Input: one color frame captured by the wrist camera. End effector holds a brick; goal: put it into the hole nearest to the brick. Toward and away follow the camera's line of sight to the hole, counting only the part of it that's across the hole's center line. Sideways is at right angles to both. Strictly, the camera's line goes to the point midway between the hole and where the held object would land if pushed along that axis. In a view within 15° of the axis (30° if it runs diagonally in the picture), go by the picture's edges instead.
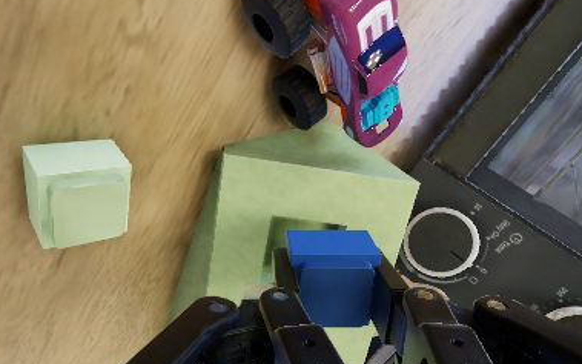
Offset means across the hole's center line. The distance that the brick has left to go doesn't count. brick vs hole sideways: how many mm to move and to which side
8 mm, left

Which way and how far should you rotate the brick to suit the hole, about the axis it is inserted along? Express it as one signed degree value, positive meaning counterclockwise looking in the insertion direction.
-8°

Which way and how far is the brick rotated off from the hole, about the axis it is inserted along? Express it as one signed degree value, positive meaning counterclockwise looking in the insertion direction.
+8°

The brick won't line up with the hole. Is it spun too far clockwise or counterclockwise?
It's spun 8° too far counterclockwise.

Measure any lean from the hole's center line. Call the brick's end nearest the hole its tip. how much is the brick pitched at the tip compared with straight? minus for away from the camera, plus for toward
+5°

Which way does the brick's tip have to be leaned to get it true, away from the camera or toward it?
Away

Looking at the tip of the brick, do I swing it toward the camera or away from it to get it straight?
Away

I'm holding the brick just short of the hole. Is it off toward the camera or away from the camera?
It's off toward the camera.

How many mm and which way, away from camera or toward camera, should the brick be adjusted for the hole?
5 mm away from the camera.

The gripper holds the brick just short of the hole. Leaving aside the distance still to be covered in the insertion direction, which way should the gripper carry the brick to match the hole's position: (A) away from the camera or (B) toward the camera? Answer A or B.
A
